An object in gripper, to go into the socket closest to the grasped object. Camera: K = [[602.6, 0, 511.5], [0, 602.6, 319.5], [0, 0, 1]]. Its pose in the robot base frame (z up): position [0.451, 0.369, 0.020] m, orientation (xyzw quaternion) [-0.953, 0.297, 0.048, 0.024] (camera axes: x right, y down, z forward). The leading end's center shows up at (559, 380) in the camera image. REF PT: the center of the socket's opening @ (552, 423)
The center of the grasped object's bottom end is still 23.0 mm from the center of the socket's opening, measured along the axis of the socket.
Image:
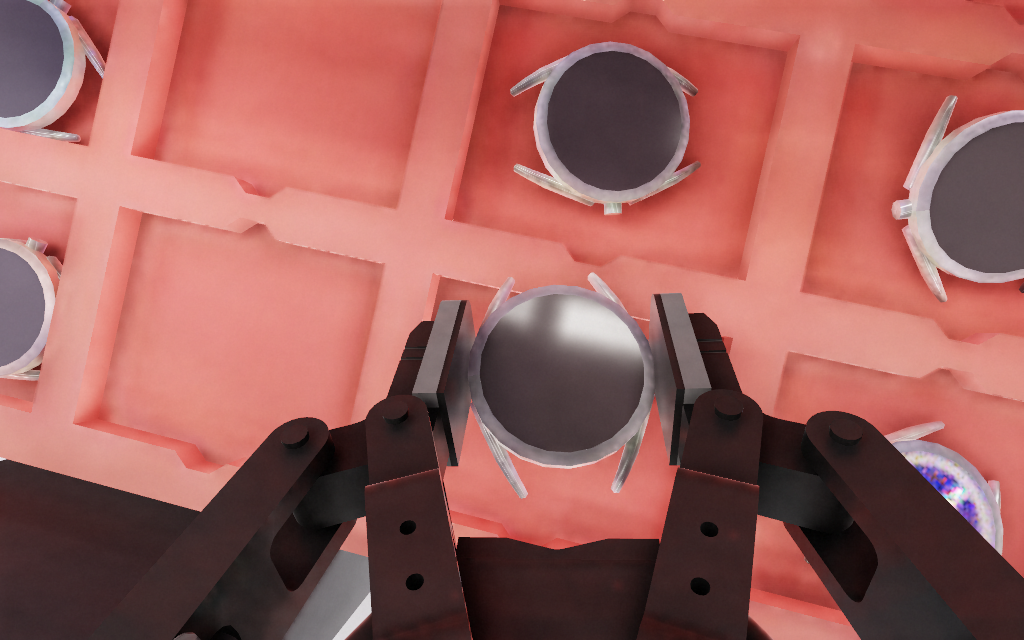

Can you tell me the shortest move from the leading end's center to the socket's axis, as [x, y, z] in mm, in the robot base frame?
[-10.5, -10.6, 0.0]

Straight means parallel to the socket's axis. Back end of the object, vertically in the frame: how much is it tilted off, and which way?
20°, up

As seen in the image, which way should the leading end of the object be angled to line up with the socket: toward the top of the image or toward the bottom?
top

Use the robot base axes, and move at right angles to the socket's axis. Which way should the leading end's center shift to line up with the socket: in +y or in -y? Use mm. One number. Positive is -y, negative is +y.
11

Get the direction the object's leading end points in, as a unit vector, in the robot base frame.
[-0.27, -0.23, -0.93]

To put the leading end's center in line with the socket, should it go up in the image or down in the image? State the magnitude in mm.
down, 15 mm

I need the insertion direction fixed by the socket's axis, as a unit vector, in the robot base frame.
[0.00, 0.00, -1.00]
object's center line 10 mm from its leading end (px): (561, 369)
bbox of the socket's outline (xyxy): [378, 257, 737, 596]
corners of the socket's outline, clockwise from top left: (435, 257), (737, 322), (676, 596), (378, 517)
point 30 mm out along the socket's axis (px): (547, 442)
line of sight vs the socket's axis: 9 deg
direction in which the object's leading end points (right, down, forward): [0.01, 0.36, 0.93]
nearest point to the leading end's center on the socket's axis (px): (549, 437)
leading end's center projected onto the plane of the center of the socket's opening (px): (561, 374)
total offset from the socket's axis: 15 mm
